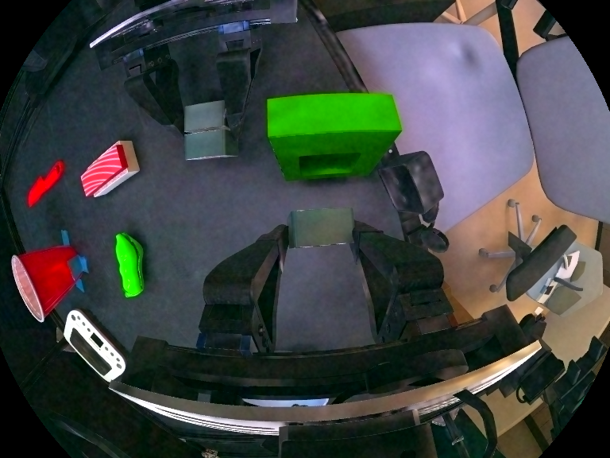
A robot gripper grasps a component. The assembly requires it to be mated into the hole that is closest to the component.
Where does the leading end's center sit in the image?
(316, 213)

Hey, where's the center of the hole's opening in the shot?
(328, 165)

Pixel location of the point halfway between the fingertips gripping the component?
(318, 226)

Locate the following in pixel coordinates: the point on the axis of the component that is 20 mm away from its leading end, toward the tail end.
(319, 244)

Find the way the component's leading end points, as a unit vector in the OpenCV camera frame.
[-0.09, -0.99, 0.08]

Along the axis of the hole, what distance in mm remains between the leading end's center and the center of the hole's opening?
31.4 mm

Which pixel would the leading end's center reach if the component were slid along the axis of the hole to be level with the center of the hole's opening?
(312, 168)

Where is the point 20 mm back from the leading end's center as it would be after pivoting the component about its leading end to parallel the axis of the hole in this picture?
(319, 244)

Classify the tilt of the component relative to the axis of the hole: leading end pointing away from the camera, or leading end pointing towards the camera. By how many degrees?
0 deg

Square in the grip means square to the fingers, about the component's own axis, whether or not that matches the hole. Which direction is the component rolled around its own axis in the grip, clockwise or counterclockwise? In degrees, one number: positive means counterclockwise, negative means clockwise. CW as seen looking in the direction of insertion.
-10

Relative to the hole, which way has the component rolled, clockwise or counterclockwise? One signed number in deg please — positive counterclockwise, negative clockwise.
-11

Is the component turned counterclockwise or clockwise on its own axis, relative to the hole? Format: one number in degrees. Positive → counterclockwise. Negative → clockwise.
-11
